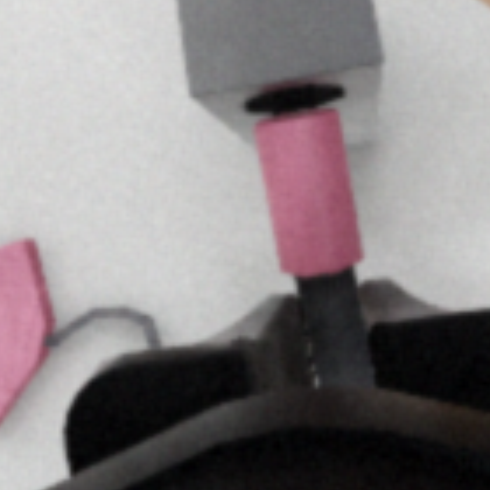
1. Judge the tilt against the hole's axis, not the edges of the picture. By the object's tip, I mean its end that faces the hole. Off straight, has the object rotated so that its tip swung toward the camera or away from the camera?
Toward the camera
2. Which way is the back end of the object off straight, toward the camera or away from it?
Away from the camera, by 16°.
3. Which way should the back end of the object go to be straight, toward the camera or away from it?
Toward the camera, by 16°.
